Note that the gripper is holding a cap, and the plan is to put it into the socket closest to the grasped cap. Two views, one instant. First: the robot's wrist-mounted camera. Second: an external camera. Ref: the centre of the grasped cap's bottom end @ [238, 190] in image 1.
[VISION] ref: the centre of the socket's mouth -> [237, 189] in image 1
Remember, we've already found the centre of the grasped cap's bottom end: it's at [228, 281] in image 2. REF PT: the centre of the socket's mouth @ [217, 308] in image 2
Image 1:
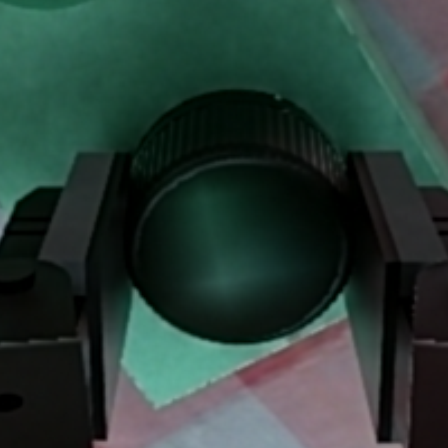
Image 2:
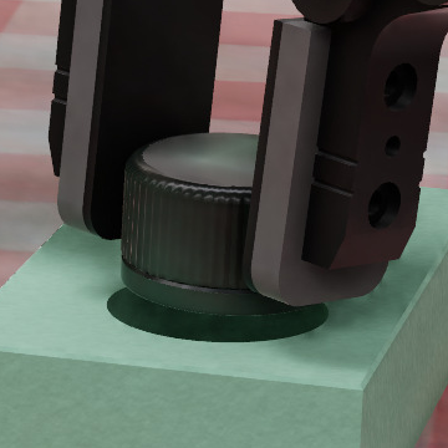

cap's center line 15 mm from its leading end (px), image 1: [239, 245]
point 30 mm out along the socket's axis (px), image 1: [233, 303]
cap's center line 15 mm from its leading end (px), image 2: [233, 176]
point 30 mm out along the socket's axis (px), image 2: [226, 96]
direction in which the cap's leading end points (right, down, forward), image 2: [-0.05, 0.94, 0.33]
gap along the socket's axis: 3.6 mm
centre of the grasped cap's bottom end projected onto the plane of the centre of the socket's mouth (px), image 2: [227, 306]
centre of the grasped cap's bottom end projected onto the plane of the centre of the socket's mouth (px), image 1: [238, 178]
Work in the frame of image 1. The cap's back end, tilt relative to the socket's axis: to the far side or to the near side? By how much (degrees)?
far side, 1°
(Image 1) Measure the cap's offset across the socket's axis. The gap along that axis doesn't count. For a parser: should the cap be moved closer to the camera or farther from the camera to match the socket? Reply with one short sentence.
It should be moved farther from the camera.
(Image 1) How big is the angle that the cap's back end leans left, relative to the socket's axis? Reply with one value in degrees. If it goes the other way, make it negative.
-1
